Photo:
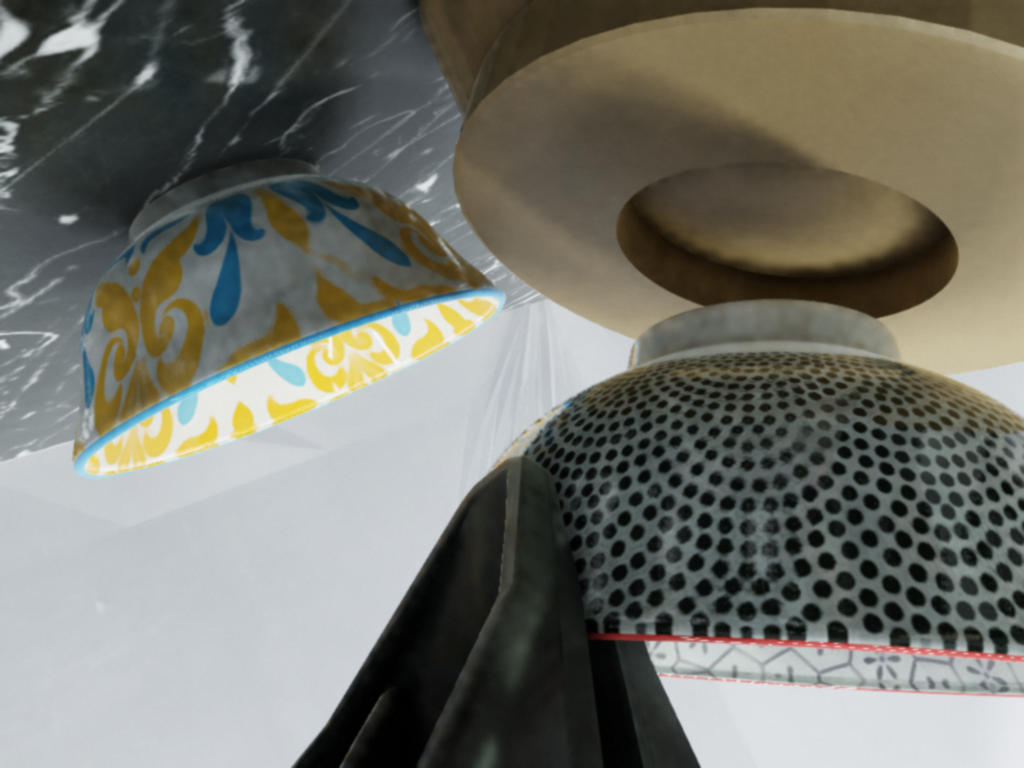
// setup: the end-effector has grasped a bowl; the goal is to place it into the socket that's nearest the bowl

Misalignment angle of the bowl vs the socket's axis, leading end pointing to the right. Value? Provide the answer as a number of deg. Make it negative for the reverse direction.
-10
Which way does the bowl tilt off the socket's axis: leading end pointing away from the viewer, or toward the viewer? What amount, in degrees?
Away, 1°
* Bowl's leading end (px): (758, 352)
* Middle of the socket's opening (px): (776, 255)
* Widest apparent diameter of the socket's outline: 342 px
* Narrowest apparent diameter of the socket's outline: 159 px
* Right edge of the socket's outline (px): (953, 276)
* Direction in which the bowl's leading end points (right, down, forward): [0.07, -0.94, 0.34]
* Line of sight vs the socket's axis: 62°
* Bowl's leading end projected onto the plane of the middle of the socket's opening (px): (775, 256)
